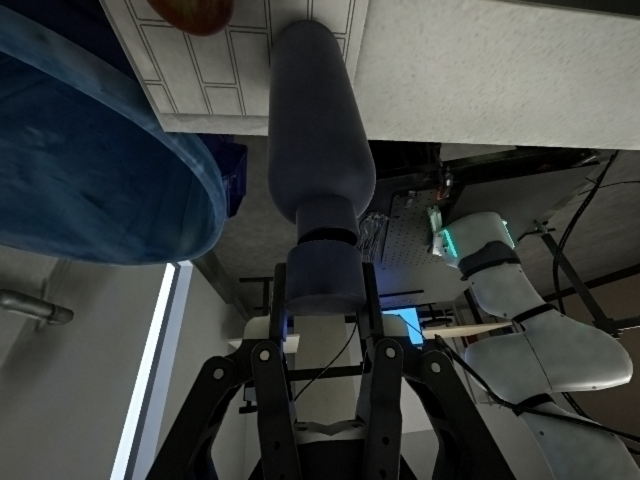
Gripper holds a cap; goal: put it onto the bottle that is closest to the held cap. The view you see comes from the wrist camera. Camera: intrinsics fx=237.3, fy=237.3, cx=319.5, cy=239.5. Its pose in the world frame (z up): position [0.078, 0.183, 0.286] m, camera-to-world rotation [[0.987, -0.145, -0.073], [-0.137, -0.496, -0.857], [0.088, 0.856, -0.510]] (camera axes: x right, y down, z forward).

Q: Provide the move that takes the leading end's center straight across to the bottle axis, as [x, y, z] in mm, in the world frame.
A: [4.3, 3.0, 0.0]
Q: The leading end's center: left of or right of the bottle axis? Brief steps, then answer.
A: Leading end at [323, 258], bottle at [329, 243]
Gap along the axis ≈ 7.1 mm
Pushed straight on, it lands at [322, 247]
Its miss has a component of 7.2 px left
Scale that way ≈ 1.73 px/mm
Offset = 7.2 / 1.73 = 4.2 mm
Answer: Left
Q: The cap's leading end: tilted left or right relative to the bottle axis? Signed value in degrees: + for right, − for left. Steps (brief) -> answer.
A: Leading end at [323, 258]
20 mm back along its center line: [324, 292]
If it were straight, that would be at [327, 292]
The difference has a component of 2.6 px left
At about 1.91 px/mm, that's 2.6 / 1.91 = 1.4 mm
Its back end leans asin(1.4 / 20) = 4° that way, so its leading end points right
Answer: 4
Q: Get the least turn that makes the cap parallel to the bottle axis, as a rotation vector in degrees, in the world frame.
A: [1, 4, 0]
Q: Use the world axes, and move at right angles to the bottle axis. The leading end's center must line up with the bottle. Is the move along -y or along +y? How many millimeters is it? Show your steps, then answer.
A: Move right ≈ 4.1 mm, along [1.00, -0.06, 0.00]
Move farther from the camera ≈ -3.3 mm, along [-0.06, -1.00, 0.00]
y: 4.1 × -0.06 + -3.3 × -1.0 = 3.1 mm
Answer: +y, 3.1 mm
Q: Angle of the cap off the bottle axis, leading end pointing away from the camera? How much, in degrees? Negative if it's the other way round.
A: 1
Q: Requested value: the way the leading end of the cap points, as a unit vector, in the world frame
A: [0.07, -0.02, -1.00]
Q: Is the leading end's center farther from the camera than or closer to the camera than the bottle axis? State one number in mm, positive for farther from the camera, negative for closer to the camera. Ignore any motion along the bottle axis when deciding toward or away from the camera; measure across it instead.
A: 3.3
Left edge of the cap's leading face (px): [286, 260]
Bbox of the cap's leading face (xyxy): [286, 239, 361, 273]
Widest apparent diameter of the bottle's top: 64 px
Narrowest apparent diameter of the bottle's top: 32 px
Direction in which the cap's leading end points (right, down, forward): [-0.02, -0.86, 0.52]
